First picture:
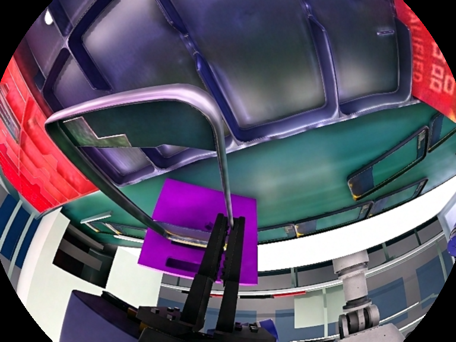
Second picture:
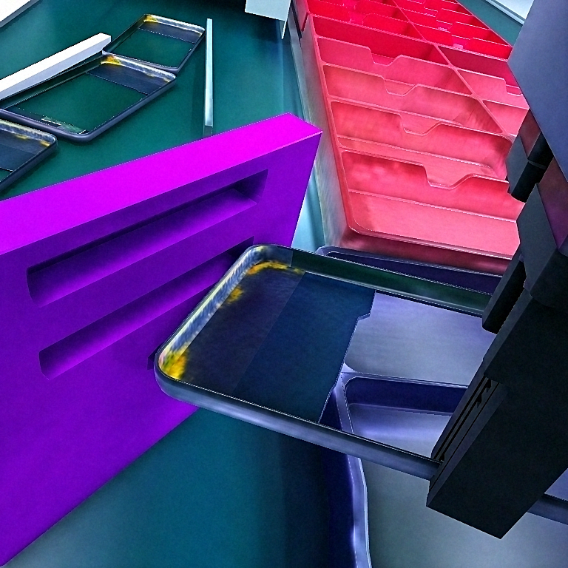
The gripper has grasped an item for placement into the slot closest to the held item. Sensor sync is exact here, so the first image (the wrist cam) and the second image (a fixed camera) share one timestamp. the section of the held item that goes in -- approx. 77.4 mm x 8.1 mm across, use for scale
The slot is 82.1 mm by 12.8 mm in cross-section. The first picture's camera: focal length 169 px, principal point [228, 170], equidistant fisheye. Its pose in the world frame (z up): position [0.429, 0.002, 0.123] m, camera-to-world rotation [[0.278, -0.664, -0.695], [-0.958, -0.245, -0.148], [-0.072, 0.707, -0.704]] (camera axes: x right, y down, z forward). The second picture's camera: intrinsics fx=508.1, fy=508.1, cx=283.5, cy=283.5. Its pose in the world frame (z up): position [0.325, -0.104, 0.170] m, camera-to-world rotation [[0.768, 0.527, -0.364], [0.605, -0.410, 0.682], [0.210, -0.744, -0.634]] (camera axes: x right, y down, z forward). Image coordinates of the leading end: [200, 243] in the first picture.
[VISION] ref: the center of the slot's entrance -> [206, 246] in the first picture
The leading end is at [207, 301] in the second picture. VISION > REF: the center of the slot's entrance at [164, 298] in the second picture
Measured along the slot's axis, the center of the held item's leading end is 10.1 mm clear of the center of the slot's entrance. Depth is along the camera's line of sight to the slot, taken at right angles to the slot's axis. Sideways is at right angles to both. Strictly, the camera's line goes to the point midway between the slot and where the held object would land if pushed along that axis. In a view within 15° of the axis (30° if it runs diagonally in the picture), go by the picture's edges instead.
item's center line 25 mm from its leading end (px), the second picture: [284, 321]
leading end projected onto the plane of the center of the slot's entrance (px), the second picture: [185, 284]
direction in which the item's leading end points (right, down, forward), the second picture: [-0.95, -0.23, 0.22]
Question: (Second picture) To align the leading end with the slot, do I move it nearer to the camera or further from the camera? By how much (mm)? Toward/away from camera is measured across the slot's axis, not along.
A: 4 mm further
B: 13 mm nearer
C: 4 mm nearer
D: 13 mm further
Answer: C
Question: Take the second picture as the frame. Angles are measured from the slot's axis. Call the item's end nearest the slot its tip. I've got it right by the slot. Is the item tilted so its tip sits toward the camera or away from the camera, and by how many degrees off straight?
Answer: Tip toward the camera, 4.3°
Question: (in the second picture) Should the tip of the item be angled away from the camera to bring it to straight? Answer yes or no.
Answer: yes
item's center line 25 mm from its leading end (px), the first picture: [194, 238]
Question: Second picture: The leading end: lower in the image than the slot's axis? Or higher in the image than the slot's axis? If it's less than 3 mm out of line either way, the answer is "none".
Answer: higher
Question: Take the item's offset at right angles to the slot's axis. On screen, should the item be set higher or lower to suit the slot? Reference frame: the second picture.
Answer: lower
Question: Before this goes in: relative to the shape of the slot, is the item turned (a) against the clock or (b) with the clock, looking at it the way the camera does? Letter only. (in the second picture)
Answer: b
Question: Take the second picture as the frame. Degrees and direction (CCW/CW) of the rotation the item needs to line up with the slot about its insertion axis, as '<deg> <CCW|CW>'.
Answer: 3.6 CCW
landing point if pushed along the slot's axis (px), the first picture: [199, 245]
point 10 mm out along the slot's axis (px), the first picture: [207, 243]
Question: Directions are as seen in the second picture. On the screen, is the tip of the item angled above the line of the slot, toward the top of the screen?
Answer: No
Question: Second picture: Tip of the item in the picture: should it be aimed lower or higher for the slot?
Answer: higher
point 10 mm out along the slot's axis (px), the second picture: [187, 316]
